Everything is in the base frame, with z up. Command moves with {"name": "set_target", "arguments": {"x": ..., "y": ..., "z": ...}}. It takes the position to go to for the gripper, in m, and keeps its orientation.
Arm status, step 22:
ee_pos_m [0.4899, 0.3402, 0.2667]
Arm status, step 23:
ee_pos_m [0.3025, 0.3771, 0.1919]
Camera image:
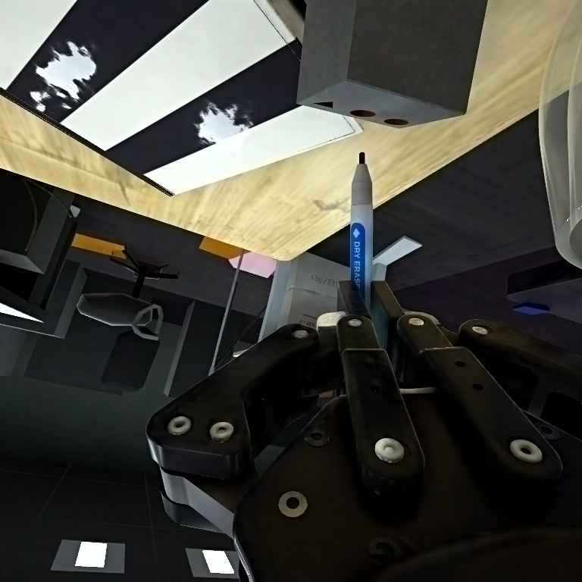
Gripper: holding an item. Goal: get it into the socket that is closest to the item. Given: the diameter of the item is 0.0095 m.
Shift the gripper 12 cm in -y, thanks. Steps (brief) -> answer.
Now at [0.3025, 0.3771, 0.1919]
Move by [0.0000, -0.1200, 0.0000]
x: 0.3025 + 0.0000 = 0.3025
y: 0.3771 - 0.1200 = 0.2571
z: 0.1919 + 0.0000 = 0.1919
Answer: {"name": "set_target", "arguments": {"x": 0.3025, "y": 0.2571, "z": 0.1919}}
